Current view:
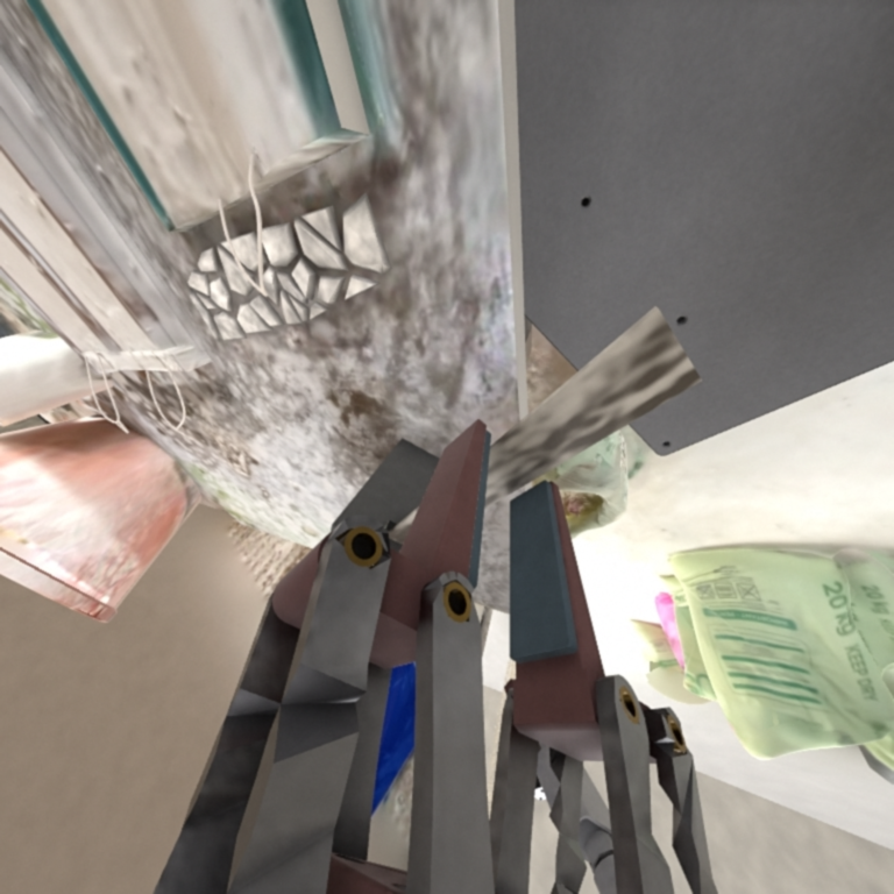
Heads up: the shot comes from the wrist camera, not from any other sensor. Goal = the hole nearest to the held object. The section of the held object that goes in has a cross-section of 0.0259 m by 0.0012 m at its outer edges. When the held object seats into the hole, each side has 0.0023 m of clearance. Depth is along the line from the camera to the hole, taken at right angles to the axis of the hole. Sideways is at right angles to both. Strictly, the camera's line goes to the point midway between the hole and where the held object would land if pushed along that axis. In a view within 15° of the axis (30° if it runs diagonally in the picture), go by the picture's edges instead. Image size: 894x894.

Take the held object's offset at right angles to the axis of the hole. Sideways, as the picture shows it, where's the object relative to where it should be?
Too far left
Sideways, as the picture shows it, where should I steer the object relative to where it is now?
Further right
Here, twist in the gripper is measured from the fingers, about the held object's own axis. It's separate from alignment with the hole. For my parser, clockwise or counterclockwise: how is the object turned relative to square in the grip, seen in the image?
counterclockwise
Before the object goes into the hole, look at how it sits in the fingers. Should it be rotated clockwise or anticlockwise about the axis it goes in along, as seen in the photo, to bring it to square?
It should be rotated clockwise.
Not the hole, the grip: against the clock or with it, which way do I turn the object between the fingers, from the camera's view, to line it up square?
with
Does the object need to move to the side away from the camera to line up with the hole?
Yes
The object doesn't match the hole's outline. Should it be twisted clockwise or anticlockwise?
clockwise
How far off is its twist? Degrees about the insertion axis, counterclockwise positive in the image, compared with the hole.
+28
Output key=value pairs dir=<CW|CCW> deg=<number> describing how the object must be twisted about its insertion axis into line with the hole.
dir=CW deg=28
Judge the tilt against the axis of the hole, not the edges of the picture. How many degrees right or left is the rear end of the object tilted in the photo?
18° right.
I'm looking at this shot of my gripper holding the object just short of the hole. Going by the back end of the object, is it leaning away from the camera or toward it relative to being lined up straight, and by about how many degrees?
Away from the camera, 11°
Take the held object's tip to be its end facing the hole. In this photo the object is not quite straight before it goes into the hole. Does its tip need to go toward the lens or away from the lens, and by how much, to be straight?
Away from the lens, 11°
